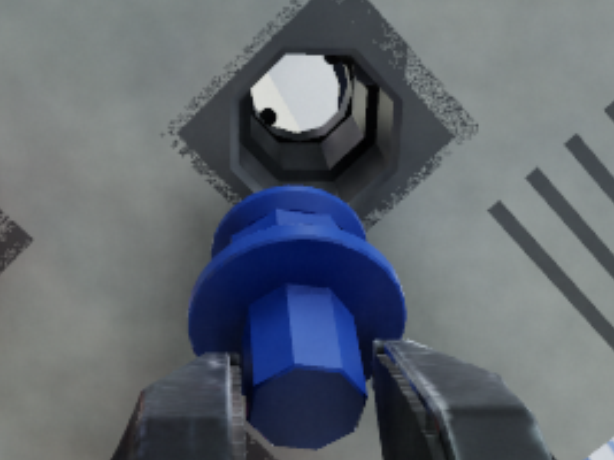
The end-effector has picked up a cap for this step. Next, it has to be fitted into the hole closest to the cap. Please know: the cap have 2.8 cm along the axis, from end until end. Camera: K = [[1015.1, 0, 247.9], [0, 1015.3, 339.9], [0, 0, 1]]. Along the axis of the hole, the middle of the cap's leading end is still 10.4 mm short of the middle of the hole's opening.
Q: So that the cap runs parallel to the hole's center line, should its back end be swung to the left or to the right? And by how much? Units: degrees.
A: left, 1.5°

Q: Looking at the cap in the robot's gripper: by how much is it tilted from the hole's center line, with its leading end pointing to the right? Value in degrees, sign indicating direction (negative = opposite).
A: -1.5

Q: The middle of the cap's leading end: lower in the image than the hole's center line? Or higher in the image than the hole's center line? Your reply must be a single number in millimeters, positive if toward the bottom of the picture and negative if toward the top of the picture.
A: 10.5

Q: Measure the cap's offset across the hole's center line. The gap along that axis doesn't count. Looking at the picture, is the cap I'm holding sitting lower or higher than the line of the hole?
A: lower

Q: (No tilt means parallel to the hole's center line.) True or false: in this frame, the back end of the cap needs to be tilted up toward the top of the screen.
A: True

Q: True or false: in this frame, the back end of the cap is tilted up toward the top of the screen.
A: False

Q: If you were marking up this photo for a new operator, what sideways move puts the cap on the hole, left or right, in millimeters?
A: Right, 3.7 mm

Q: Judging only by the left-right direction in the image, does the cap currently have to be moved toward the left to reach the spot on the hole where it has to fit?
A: No
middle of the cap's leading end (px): (287,242)
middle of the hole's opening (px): (315,133)
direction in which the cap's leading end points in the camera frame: [-0.04, -0.65, 0.76]
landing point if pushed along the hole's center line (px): (283,216)
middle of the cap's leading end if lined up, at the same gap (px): (321,153)
